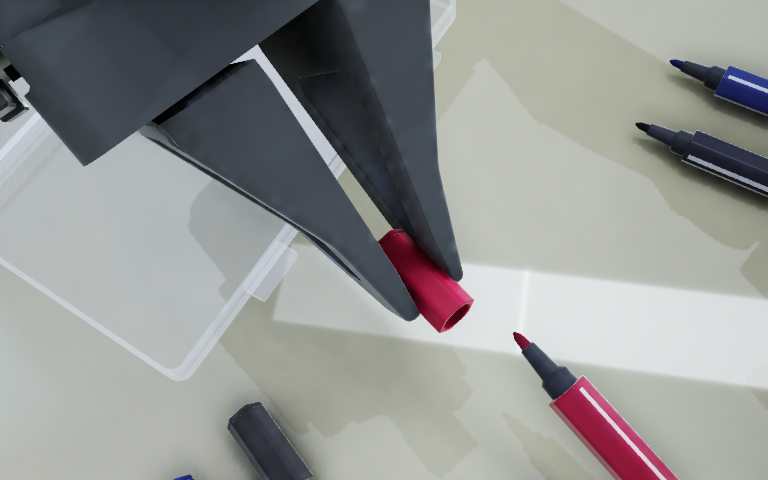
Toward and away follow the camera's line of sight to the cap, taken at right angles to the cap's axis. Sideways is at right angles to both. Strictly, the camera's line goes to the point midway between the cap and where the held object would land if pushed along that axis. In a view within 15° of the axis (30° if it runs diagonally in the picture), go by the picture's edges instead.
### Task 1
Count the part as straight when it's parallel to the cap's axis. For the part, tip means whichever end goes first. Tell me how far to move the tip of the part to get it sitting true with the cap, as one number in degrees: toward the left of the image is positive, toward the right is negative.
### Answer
3.0°

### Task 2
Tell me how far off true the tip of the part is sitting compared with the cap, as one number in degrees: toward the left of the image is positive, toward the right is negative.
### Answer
-3.0°

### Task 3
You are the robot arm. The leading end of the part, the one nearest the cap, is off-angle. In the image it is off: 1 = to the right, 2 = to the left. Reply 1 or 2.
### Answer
1

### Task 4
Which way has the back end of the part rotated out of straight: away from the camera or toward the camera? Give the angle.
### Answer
Away from the camera, 10.7°

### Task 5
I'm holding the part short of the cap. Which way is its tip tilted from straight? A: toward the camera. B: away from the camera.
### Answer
A

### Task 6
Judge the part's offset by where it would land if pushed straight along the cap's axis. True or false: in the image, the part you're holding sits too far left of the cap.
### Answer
False
